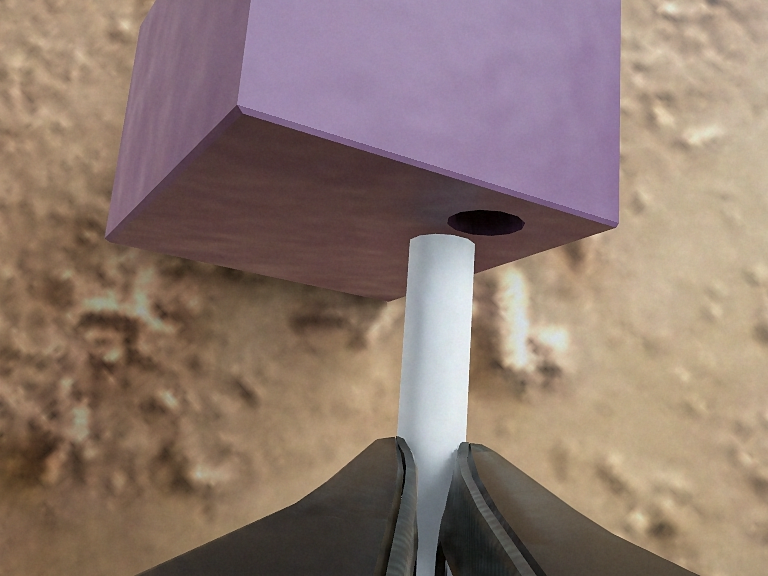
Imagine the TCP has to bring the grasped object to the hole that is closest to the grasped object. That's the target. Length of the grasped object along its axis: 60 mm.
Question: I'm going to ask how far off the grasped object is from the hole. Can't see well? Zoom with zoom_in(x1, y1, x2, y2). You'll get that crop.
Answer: zoom_in(250, 170, 560, 480)
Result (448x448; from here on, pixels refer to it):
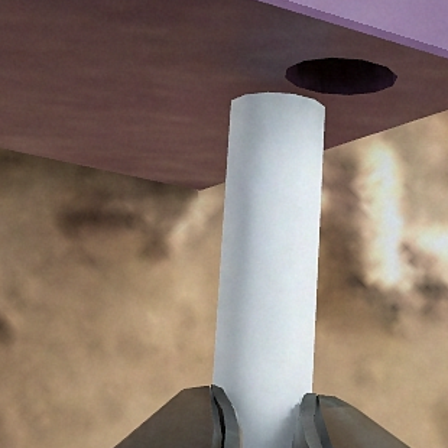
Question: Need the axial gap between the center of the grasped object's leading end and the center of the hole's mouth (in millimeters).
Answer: 2.8
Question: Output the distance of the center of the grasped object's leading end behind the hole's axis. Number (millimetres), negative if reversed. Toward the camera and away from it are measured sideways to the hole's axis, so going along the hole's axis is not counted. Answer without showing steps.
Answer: 0.4
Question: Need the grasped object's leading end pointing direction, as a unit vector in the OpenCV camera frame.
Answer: [0.07, -0.97, 0.25]
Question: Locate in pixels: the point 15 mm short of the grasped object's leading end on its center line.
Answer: [267, 285]
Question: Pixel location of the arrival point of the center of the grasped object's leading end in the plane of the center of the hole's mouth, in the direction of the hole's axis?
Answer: [279, 75]
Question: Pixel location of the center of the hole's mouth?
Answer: [340, 77]
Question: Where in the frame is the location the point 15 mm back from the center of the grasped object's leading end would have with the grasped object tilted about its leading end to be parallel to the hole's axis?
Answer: [266, 285]
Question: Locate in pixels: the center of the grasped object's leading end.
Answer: [277, 107]
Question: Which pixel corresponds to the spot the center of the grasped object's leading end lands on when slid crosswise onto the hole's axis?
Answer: [338, 109]
